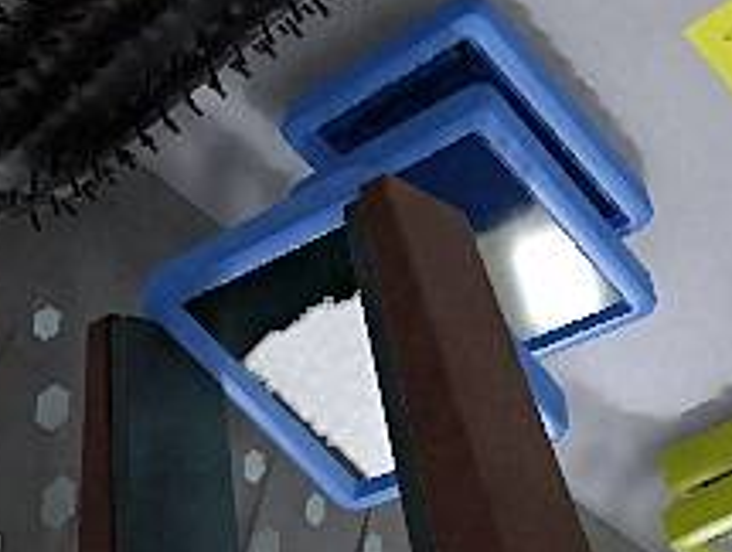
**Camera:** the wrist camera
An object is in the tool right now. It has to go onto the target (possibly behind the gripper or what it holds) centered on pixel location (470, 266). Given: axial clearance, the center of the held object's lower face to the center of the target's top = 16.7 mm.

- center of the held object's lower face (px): [358, 332]
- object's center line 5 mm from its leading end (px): [354, 360]
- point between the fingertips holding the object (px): [273, 278]
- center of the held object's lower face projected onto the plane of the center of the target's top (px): [365, 251]

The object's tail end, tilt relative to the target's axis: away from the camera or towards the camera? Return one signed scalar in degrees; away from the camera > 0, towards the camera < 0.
-2.0

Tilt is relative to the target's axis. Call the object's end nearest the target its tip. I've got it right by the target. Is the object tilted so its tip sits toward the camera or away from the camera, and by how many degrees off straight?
Tip away from the camera, 2.0°

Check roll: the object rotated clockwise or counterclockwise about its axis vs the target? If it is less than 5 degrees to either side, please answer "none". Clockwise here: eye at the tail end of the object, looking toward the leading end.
none

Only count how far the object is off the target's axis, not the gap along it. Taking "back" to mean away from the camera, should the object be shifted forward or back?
back

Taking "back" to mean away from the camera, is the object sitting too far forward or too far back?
too far forward

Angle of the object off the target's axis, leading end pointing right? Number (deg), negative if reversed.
2.2
